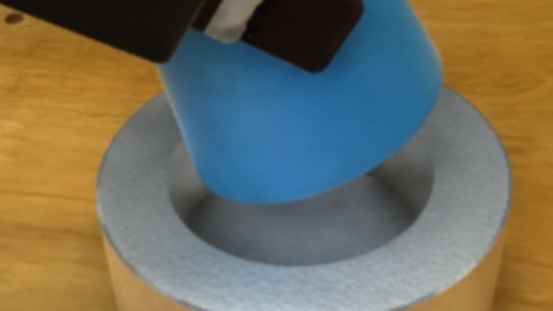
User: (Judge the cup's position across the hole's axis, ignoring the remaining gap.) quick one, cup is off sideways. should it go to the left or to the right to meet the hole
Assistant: to the left
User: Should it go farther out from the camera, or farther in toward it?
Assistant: Farther in toward the camera, 9.2 mm.
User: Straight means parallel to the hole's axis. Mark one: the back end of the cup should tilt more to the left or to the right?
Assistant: right
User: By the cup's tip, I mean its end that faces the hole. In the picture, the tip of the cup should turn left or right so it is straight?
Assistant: left
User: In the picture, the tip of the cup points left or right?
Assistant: right
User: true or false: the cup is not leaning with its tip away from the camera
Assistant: true
